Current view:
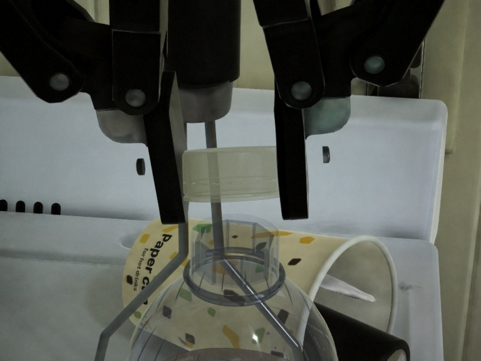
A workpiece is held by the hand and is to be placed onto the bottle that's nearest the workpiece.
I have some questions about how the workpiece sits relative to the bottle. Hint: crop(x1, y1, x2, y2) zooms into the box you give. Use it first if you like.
crop(140, 100, 310, 270)
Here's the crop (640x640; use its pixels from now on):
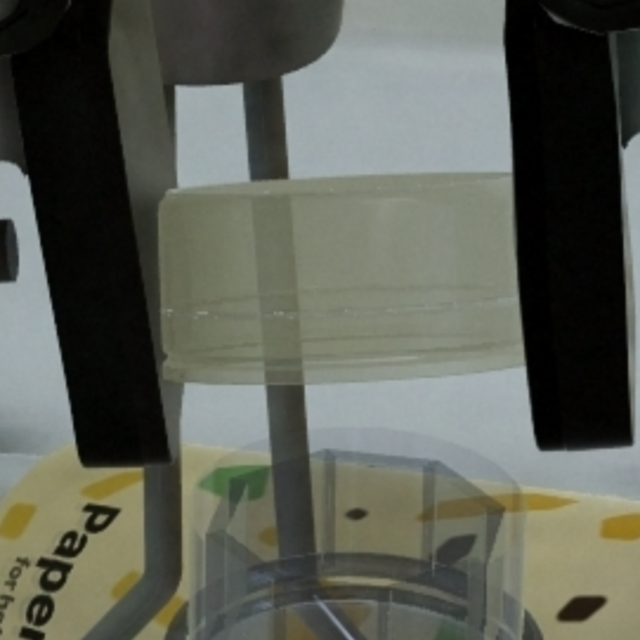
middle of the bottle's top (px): (357, 520)
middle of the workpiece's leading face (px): (352, 367)
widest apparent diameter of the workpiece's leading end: 386 px
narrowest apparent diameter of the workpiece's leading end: 30 px
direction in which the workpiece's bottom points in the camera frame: [0.05, 1.00, 0.06]
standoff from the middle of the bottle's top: 12 mm
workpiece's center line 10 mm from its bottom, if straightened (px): (354, 241)
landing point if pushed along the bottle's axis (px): (349, 518)
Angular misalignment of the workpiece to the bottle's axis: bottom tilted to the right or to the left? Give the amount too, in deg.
right, 4°
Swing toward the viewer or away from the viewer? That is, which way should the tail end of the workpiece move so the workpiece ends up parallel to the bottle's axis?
toward
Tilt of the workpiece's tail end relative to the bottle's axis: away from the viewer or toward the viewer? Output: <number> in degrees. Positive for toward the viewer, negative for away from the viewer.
-23
